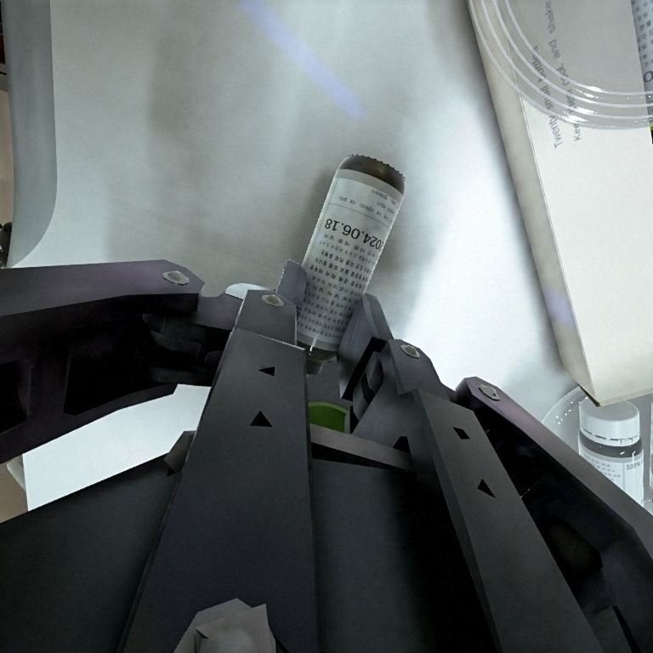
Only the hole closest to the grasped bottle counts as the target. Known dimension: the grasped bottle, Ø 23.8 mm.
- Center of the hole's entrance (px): [329, 425]
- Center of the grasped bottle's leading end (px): [300, 363]
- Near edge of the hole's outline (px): [325, 447]
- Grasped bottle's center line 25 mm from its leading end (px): [324, 301]
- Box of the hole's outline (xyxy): [297, 405, 360, 449]
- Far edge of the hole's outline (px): [332, 407]
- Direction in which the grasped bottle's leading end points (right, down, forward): [-0.36, 0.91, 0.20]
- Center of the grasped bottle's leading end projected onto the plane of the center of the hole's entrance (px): [287, 410]
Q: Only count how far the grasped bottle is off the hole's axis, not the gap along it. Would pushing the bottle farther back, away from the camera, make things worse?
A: Yes
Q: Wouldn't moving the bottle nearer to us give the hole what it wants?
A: Yes
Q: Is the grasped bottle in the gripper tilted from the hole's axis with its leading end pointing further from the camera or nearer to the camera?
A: Nearer
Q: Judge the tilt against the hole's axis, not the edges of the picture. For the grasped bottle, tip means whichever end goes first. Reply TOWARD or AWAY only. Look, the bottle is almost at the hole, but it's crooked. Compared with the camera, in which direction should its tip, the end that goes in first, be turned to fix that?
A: AWAY
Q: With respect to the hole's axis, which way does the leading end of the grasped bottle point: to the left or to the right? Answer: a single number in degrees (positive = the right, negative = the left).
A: -6
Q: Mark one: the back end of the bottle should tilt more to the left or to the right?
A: left
